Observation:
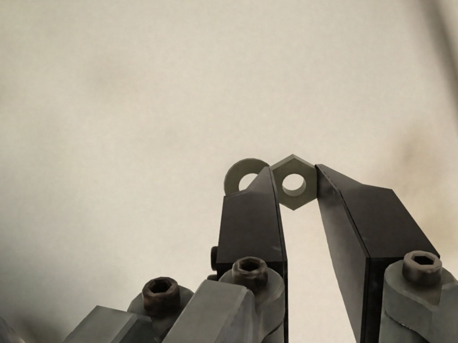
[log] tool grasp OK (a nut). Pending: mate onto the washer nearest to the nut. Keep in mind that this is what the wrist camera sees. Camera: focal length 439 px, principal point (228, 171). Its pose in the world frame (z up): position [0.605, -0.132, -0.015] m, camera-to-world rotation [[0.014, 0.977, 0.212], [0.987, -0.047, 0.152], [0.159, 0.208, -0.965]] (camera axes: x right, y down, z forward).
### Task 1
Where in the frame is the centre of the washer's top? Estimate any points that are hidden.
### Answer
(251, 186)
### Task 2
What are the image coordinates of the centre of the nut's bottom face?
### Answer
(292, 179)
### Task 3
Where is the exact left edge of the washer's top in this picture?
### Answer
(224, 187)
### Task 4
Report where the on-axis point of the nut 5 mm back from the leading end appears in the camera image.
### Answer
(293, 184)
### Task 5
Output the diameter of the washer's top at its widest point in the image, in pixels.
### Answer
55
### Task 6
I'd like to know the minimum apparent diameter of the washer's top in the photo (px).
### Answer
52
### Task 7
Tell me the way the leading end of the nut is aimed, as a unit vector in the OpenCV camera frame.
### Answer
[0.04, -0.28, 0.96]
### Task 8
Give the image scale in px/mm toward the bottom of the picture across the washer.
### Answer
3.1
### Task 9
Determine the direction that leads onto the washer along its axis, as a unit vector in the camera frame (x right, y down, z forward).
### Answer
[-0.16, -0.21, 0.97]
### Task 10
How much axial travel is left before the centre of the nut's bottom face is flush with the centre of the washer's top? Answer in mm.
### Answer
7.6 mm
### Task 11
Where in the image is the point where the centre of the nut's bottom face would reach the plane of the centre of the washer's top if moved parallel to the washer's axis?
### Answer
(285, 173)
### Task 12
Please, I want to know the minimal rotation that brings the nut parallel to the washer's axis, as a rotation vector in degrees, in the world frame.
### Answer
[-12, -4, 0]
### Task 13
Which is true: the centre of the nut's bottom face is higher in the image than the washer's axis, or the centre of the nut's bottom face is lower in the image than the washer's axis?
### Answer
higher
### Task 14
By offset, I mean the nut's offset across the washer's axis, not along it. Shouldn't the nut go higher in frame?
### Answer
No
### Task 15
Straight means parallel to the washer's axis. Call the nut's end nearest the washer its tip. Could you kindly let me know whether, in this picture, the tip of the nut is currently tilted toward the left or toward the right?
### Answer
The tip is tilted toward the right.
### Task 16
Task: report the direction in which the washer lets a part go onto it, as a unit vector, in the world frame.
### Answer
[0.00, 0.00, -1.00]
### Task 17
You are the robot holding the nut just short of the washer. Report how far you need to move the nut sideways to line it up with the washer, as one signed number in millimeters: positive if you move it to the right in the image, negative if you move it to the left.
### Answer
-10.8 mm
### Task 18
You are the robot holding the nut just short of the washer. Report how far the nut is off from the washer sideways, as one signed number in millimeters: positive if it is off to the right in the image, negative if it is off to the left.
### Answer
+10.8 mm
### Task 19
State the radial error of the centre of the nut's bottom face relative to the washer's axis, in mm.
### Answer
11.4
